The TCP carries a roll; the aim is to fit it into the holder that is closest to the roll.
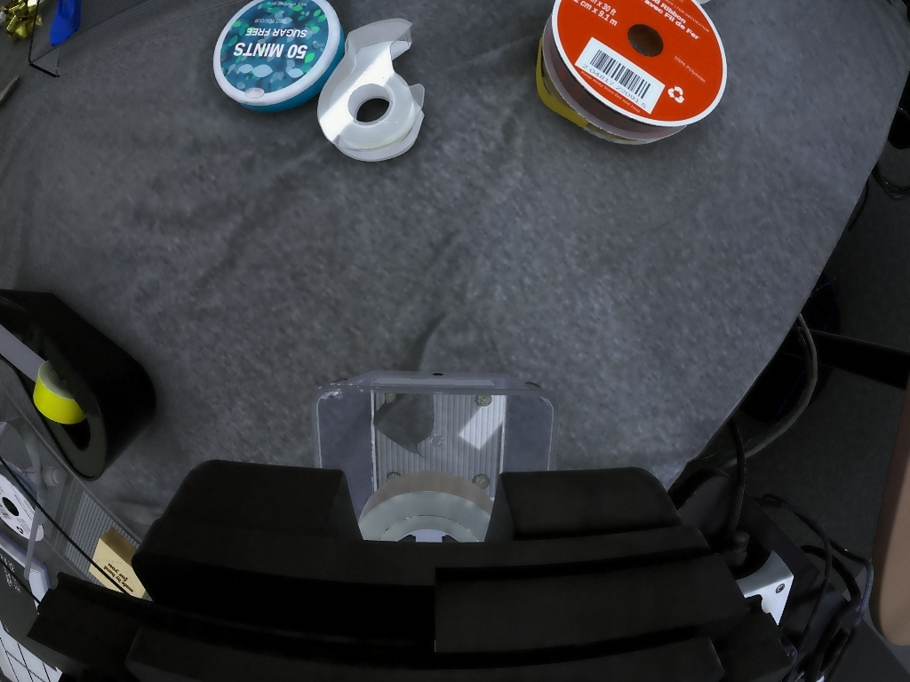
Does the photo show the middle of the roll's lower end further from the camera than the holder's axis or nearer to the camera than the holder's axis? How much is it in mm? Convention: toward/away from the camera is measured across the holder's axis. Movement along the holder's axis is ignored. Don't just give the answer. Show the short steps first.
Leading end at [430, 535], holder at [433, 502]
Gap along the axis ≈ 24.7 mm
Pushed straight in, it lands at [432, 503]
Its miss has a component of 1.0 px further from the camera
Scale that way ≈ 2.04 px/mm
Offset = 1.0 / 2.04 = 0.5 mm
=> 0.5 mm further
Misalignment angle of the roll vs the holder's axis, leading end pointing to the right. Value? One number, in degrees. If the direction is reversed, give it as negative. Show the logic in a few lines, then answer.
Leading end at [430, 535]
10 mm back along its center line: [429, 549]
If it were straight, that would be at [429, 550]
The difference has a component of 0.0 px to the right
At about 2.85 px/mm, that's 0.0 / 2.85 = 0.0 mm
Its rear end leans asin(0.0 / 10) = 0° that way
=> 0
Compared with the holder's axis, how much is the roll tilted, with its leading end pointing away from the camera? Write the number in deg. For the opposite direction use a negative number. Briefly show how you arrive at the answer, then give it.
If it were straight, the roll would be seen about 33° from end-on
It's seen about 30° from end-on
Its rear end leans 33 - 30 = 3° nearer to the camera, so its leading end points further from the camera
=> +3
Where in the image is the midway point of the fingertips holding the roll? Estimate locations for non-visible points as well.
[430, 544]
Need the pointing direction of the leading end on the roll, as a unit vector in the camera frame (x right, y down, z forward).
[-0.01, -0.10, 0.99]
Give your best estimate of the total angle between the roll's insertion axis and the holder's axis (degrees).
3
